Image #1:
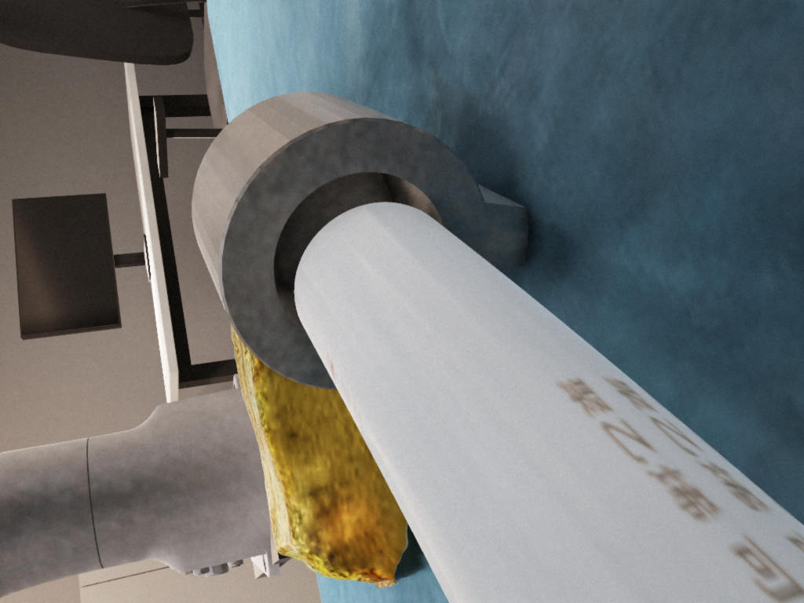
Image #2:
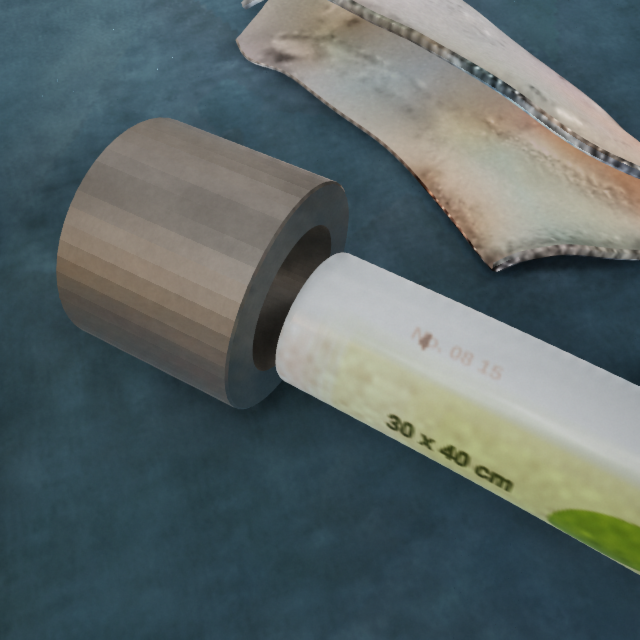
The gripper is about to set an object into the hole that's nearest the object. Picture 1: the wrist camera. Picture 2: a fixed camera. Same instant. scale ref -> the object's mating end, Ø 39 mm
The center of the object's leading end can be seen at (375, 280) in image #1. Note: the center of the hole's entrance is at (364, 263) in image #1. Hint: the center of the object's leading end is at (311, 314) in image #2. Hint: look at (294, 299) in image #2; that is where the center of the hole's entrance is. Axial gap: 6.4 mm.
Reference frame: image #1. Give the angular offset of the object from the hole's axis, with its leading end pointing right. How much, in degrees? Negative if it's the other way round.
1
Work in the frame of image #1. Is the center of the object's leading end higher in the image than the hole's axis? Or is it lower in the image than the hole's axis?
lower
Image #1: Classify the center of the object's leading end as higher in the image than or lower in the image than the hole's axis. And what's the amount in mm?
lower, 2.0 mm
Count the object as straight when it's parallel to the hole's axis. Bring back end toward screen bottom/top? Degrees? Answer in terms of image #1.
Toward screen top, 3°
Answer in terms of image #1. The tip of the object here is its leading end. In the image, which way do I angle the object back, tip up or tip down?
Tip down
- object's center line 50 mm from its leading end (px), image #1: (466, 393)
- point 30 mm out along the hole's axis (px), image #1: (411, 310)
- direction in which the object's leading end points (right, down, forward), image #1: [-0.34, -0.41, 0.84]
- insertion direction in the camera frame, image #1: [-0.36, -0.36, 0.86]
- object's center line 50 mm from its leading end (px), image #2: (481, 401)
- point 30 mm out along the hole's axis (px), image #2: (393, 343)
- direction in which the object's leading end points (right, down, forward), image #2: [-0.85, -0.43, 0.30]
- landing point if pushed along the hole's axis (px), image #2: (290, 305)
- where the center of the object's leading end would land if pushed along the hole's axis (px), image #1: (366, 271)
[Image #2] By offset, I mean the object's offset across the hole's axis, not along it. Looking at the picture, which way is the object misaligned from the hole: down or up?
Down
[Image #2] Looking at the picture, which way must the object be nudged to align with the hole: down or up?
Up
